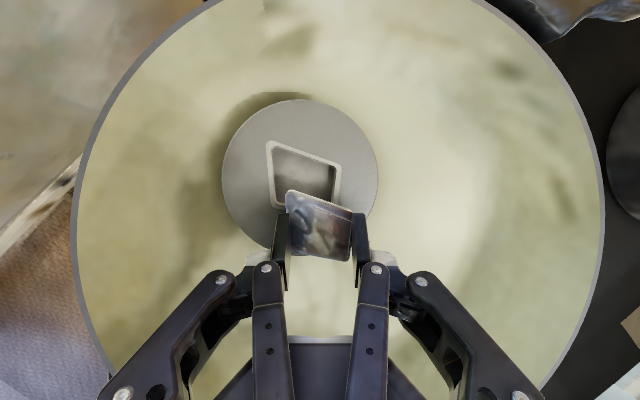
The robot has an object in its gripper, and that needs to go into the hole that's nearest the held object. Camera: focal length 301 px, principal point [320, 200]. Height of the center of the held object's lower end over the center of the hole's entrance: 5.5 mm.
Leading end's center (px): [317, 222]
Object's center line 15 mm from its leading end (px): [317, 227]
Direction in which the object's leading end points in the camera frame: [-0.03, -0.13, 0.99]
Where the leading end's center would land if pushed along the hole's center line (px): [316, 220]

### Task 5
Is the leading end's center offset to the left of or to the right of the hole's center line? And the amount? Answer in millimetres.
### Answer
Right, 9.1 mm

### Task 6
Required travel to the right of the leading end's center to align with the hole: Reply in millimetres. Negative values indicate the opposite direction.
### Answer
-9.1

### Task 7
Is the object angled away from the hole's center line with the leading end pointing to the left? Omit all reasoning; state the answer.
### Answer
No

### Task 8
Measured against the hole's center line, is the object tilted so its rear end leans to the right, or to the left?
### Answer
Left

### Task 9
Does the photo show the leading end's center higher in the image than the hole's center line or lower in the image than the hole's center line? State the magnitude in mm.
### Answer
Lower, 25.5 mm

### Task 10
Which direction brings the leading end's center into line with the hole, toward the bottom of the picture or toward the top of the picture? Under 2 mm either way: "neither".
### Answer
Up

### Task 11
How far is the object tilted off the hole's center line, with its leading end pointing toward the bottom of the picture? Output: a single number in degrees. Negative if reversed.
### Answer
1
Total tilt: 3°
